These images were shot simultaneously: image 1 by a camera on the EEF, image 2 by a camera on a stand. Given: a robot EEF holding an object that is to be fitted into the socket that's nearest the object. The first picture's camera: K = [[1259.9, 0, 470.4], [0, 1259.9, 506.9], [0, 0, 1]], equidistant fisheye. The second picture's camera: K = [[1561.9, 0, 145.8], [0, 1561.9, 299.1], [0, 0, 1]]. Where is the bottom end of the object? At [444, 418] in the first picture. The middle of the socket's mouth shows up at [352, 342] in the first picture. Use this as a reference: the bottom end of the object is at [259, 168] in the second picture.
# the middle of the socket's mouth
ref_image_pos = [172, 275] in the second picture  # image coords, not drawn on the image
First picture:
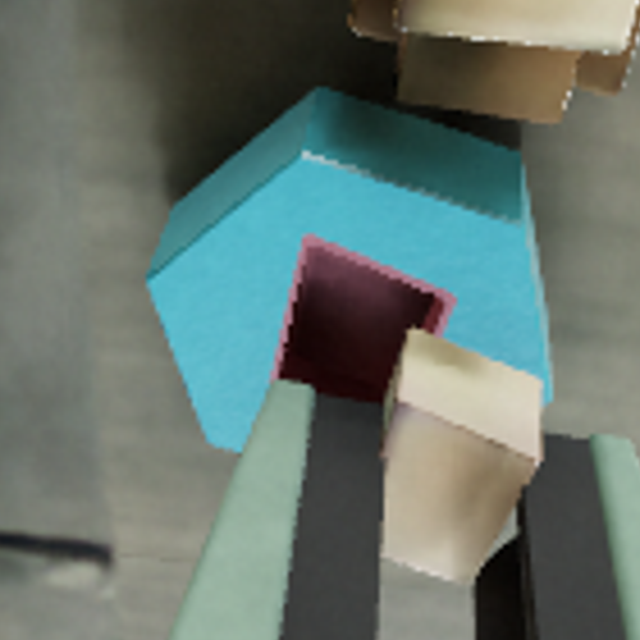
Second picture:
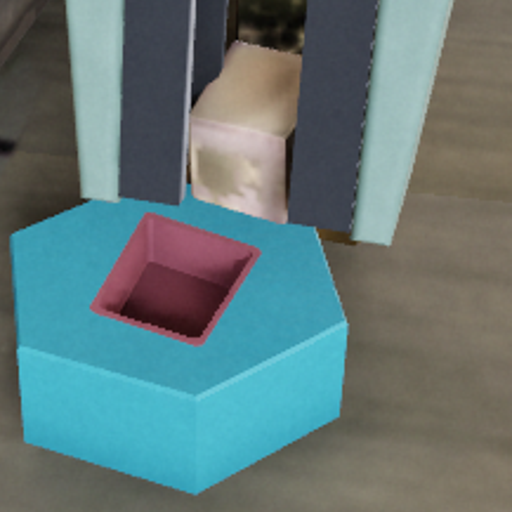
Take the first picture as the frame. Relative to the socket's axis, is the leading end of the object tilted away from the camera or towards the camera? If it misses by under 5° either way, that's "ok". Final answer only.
ok
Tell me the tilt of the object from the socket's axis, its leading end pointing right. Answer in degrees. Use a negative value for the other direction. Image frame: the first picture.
0
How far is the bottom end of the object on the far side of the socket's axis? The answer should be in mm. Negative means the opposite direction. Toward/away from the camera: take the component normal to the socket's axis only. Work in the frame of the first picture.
-3.4
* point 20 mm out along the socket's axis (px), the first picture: [335, 458]
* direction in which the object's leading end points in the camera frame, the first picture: [0.01, -0.71, 0.70]
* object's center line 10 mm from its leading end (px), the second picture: [262, 103]
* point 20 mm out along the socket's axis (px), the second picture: [172, 150]
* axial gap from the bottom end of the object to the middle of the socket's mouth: 16.2 mm
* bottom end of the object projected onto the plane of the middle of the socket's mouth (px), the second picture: [254, 268]
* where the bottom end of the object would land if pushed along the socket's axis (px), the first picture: [448, 327]
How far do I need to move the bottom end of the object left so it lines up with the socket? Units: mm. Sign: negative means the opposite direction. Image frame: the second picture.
11.1
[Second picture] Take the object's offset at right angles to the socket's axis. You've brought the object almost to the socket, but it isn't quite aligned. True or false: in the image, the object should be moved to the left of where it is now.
True
